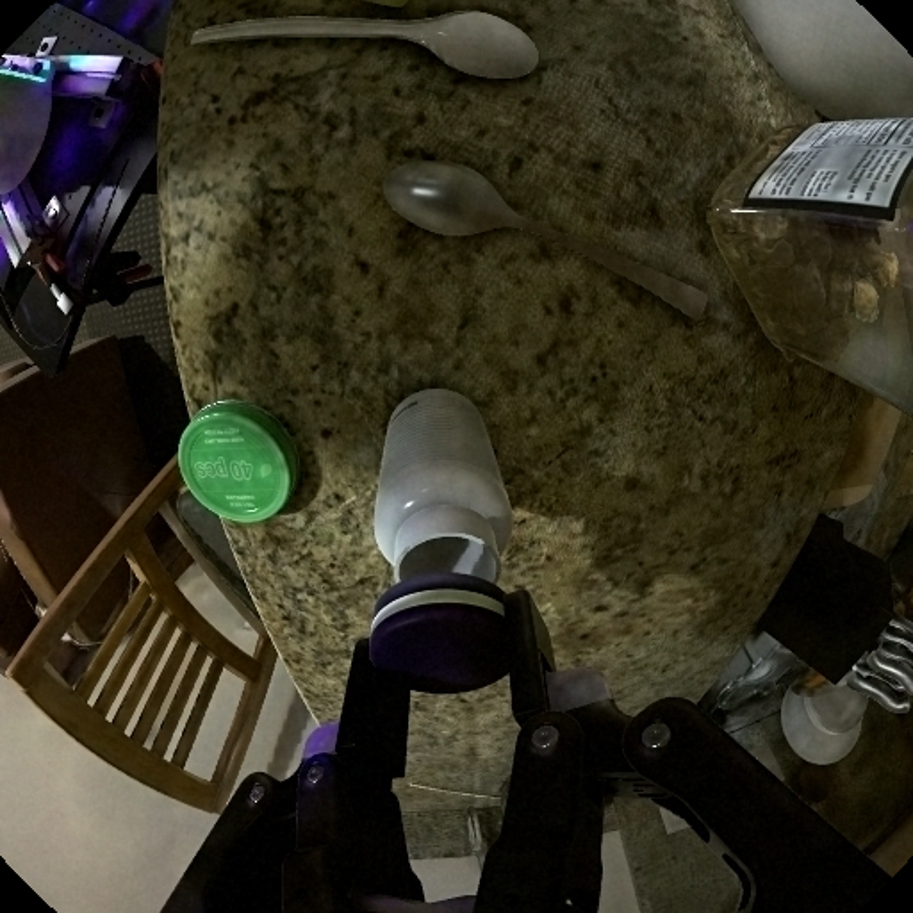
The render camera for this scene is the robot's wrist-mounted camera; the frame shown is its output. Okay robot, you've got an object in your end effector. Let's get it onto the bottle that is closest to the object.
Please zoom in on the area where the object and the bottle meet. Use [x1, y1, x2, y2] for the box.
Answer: [380, 510, 580, 710]
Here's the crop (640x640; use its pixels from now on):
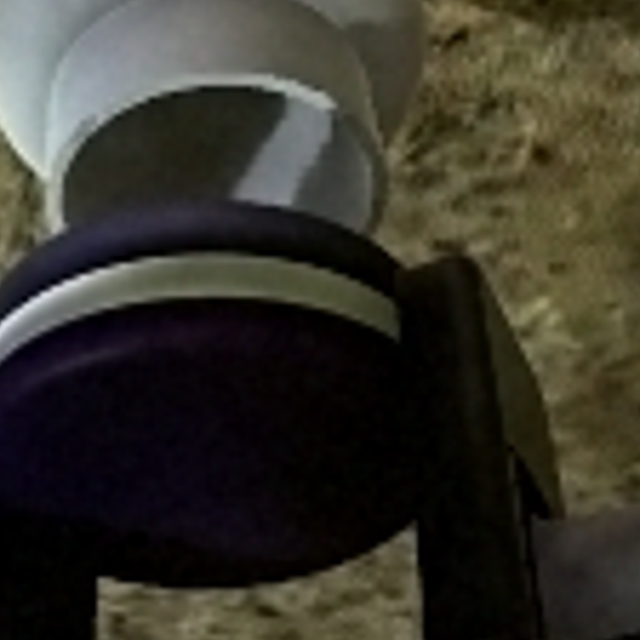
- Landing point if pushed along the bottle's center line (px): (195, 202)
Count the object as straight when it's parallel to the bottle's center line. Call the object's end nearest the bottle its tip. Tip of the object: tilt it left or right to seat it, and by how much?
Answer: Left by 2°
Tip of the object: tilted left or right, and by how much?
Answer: Right by 2°
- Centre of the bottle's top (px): (217, 204)
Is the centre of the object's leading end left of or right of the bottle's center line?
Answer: Left
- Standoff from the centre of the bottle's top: 19.2 mm
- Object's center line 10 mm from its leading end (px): (209, 444)
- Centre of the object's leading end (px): (206, 352)
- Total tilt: 2°
